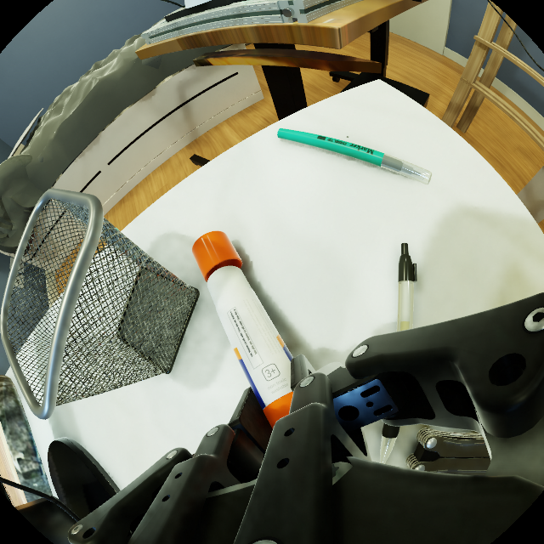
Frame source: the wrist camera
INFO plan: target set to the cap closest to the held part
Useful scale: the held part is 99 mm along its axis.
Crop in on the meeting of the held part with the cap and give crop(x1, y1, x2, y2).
crop(160, 210, 340, 390)
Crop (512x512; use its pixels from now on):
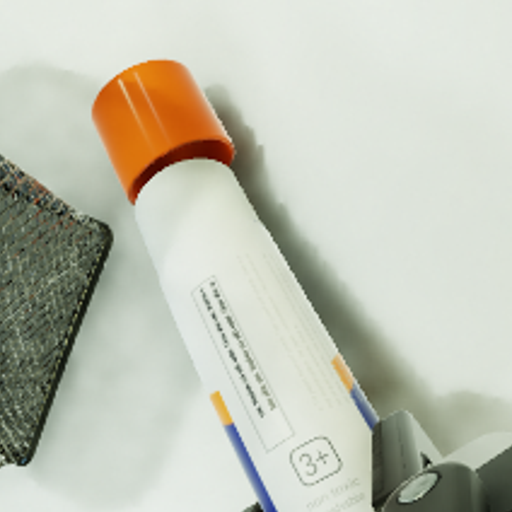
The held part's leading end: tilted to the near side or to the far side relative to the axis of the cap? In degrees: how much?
far side, 17.1°
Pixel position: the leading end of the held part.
[186, 200]
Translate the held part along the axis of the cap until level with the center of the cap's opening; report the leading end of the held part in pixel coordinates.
[177, 183]
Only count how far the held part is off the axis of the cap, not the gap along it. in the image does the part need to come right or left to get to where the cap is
right
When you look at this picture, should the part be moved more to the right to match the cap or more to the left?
right
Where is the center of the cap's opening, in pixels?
[182, 175]
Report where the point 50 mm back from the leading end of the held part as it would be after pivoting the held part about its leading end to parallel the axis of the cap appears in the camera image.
[293, 393]
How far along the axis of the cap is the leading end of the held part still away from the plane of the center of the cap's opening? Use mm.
5.0 mm
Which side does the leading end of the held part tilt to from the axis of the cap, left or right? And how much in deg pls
right, 1.6°
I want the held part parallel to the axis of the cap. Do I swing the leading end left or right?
left
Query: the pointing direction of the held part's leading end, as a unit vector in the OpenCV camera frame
[-0.45, -0.65, 0.61]
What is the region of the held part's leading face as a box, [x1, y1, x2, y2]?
[134, 158, 236, 238]
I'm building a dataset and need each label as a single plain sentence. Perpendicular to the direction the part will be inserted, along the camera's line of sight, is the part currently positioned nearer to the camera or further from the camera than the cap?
It is positioned further from the camera.
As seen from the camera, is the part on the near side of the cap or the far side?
far
